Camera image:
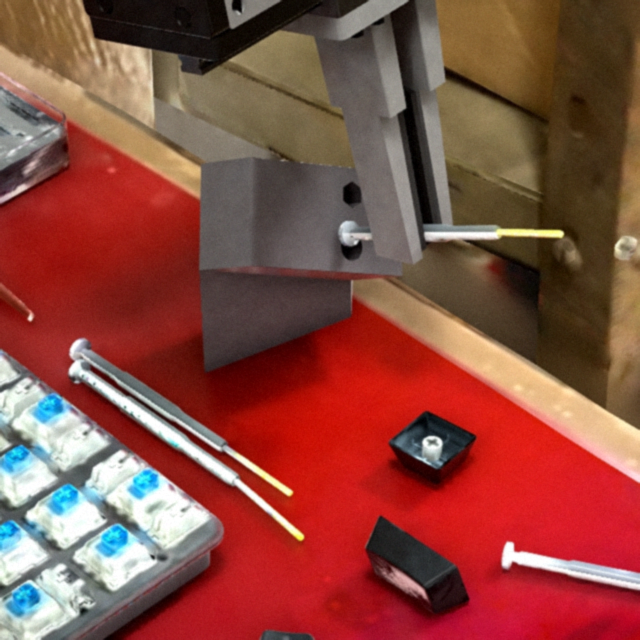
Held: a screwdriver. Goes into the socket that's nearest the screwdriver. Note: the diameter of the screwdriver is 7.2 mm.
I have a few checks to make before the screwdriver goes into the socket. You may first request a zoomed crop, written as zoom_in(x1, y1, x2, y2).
zoom_in(310, 180, 420, 290)
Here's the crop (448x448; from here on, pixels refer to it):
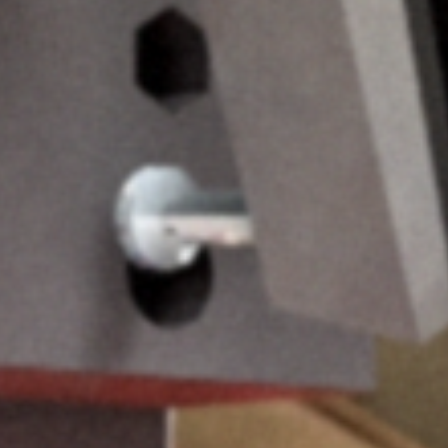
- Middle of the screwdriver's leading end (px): [148, 218]
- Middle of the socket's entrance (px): [170, 273]
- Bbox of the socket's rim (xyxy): [126, 217, 213, 328]
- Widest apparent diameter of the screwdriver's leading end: 102 px
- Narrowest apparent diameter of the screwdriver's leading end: 73 px
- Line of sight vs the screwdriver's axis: 44°
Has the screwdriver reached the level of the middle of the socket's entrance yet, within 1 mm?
Yes
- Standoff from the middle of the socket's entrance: 0.3 mm
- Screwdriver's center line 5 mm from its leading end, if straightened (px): [194, 214]
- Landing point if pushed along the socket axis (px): [146, 218]
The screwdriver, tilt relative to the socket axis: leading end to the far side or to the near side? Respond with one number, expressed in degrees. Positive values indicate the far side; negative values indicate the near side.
-4
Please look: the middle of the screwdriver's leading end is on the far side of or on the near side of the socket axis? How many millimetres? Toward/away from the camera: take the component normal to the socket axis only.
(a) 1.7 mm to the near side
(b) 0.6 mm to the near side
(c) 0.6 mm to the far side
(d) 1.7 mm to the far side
a
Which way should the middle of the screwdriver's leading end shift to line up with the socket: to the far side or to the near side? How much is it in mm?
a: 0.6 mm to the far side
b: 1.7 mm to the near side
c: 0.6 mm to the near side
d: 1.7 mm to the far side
d
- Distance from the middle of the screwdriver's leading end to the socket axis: 4.3 mm
